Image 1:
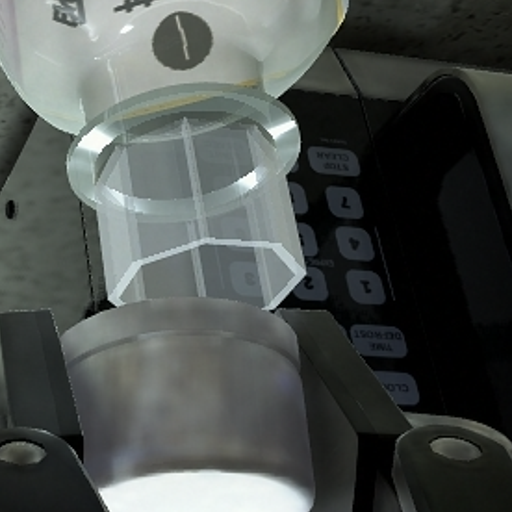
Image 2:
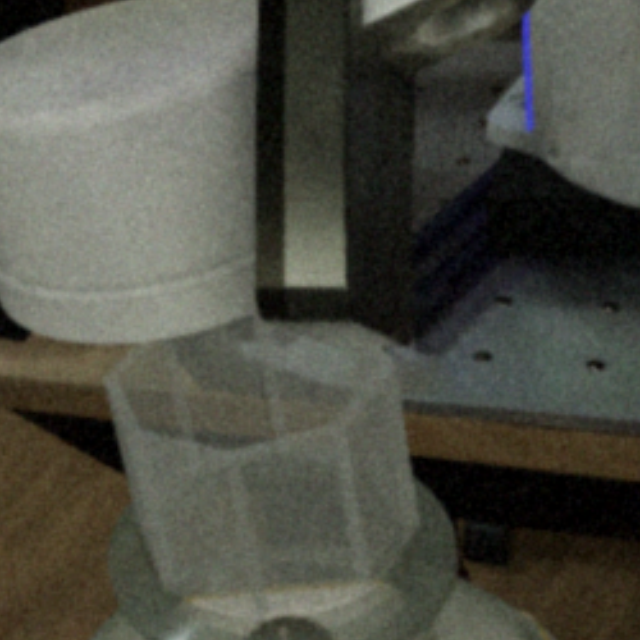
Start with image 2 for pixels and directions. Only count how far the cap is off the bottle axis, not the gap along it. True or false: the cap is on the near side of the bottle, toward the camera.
False

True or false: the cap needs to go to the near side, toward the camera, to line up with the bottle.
True

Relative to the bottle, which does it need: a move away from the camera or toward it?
toward

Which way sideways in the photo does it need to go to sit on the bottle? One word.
right

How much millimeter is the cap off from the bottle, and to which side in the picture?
5.1 mm to the left

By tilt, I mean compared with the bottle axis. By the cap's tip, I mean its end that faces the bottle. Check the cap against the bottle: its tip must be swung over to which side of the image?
Left

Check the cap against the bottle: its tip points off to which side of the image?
Right

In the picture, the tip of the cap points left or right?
right
